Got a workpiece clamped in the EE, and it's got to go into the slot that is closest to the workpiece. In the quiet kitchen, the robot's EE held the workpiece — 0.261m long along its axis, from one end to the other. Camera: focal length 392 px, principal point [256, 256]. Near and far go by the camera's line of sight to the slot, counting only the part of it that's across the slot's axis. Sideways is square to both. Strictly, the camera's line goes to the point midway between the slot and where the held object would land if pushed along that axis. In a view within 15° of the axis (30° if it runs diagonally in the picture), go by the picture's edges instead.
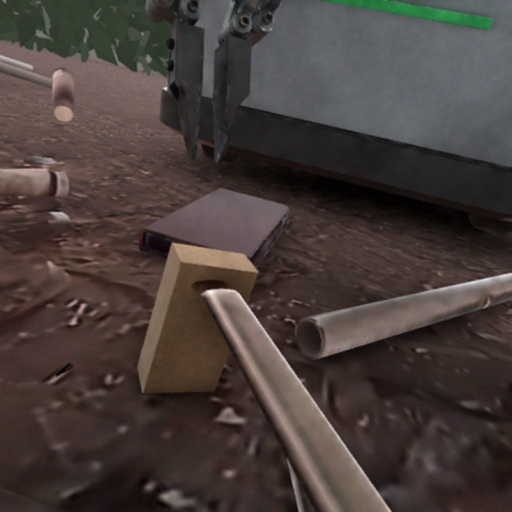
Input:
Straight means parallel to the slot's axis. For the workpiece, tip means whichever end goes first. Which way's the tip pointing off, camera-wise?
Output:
Away from the camera.
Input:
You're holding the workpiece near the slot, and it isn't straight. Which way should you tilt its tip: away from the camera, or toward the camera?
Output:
toward
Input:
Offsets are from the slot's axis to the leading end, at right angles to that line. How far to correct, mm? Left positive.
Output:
2.0 mm
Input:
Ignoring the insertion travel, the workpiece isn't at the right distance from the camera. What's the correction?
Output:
Move it farther from the camera.
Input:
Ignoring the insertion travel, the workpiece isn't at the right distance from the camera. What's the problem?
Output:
It's too close to the camera.
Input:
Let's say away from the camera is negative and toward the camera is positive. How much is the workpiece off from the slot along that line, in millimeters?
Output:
+2.7 mm
